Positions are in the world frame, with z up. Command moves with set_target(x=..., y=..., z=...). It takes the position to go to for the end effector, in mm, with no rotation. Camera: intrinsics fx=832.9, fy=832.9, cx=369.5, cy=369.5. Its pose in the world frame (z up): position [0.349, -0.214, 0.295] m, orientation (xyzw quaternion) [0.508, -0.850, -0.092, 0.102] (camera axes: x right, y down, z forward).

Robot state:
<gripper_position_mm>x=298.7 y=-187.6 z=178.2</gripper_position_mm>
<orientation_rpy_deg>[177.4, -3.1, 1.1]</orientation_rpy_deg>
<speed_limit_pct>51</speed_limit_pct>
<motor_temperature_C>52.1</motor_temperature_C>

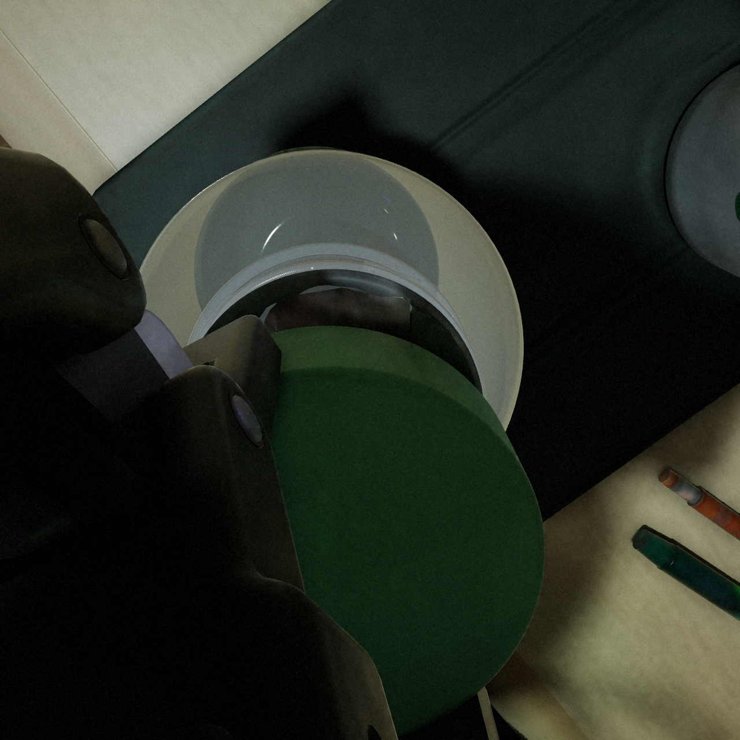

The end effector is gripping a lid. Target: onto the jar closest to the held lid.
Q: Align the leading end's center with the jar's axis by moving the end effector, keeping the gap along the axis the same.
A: set_target(x=309.3, y=-195.0, z=178.2)
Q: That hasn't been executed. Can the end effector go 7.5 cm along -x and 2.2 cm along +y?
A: set_target(x=223.7, y=-165.6, z=178.2)
